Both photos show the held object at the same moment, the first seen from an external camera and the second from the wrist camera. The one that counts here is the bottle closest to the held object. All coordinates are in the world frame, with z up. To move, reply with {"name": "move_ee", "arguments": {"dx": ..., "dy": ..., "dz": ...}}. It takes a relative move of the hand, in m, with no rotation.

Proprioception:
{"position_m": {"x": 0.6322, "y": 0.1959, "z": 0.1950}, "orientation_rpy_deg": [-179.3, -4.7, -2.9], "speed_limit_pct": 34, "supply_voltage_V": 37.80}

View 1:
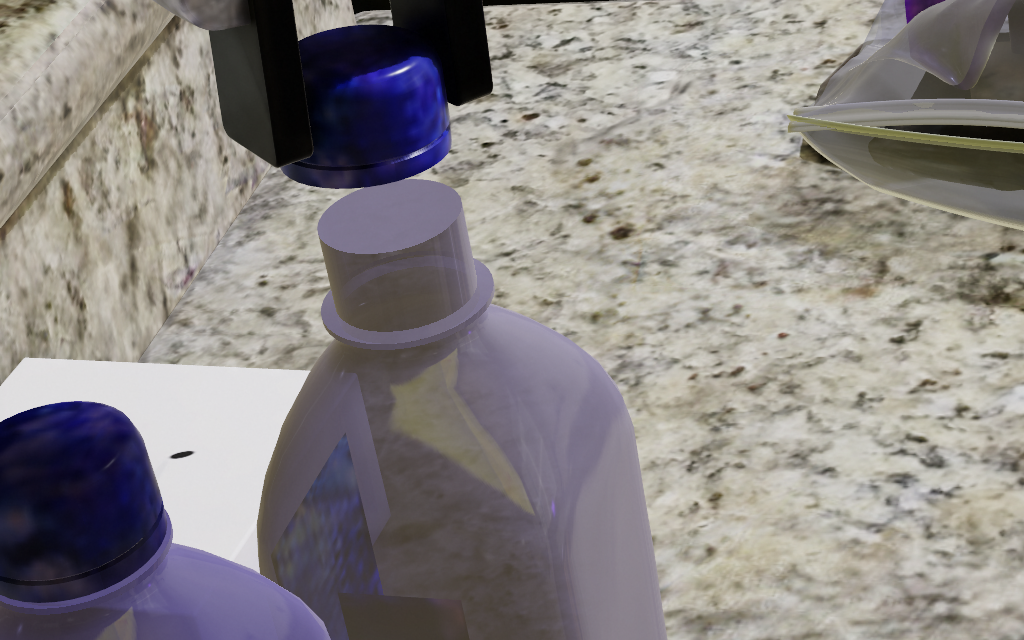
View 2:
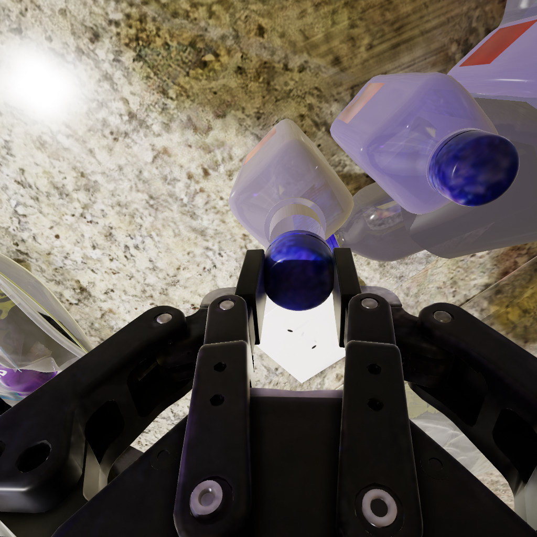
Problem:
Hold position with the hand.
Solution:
{"name": "move_ee", "arguments": {"dx": 0.0000, "dy": 0.0000, "dz": 0.0000}}
